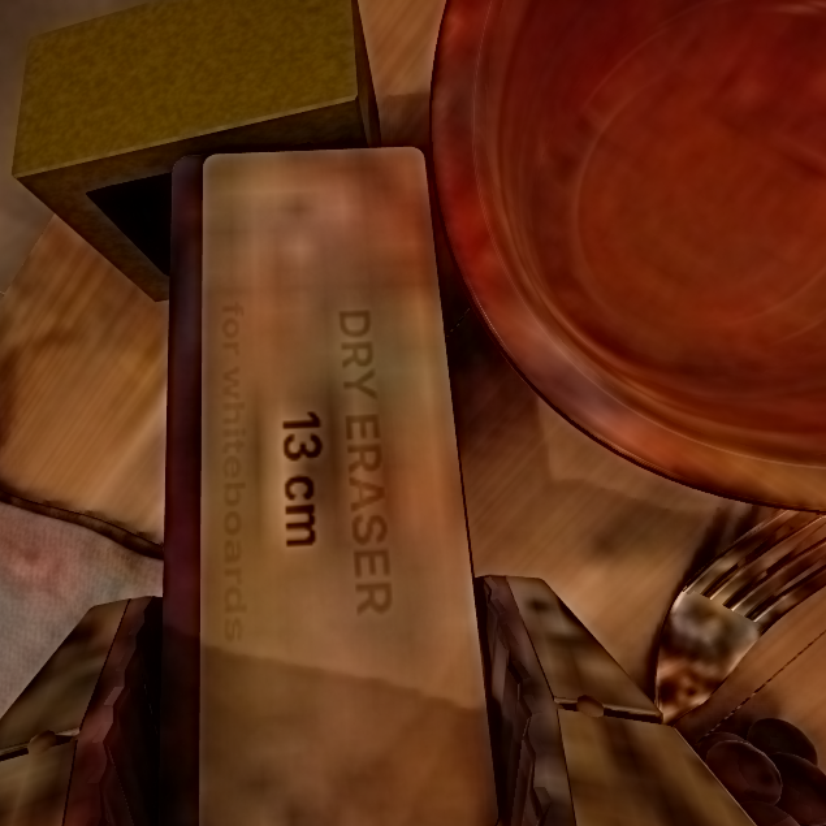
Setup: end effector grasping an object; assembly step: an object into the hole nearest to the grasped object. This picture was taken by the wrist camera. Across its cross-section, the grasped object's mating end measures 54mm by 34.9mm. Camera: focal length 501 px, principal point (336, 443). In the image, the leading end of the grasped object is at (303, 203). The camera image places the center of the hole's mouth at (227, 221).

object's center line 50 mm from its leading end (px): (312, 399)
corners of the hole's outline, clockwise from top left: (82, 191), (312, 141), (346, 245), (167, 277)
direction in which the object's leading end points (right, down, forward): [-0.05, -0.97, 0.22]
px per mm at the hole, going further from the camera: 2.5
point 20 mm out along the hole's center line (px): (226, 289)
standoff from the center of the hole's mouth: 3.8 mm
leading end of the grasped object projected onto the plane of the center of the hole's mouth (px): (303, 190)
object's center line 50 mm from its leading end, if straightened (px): (310, 398)

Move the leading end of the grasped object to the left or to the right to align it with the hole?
left

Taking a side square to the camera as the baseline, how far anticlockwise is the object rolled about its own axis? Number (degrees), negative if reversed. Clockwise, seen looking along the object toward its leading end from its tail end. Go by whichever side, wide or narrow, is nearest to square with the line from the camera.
1

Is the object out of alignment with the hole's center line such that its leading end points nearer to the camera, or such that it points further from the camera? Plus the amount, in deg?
nearer, 1°

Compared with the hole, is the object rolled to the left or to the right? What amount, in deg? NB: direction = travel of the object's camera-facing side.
right, 13°

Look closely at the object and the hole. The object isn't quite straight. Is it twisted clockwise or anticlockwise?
clockwise

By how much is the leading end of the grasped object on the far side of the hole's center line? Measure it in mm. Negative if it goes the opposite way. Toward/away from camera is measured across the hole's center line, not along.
-12.8

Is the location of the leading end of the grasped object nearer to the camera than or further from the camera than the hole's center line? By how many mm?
nearer, 12.8 mm

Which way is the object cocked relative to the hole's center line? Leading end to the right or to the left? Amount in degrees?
left, 1°
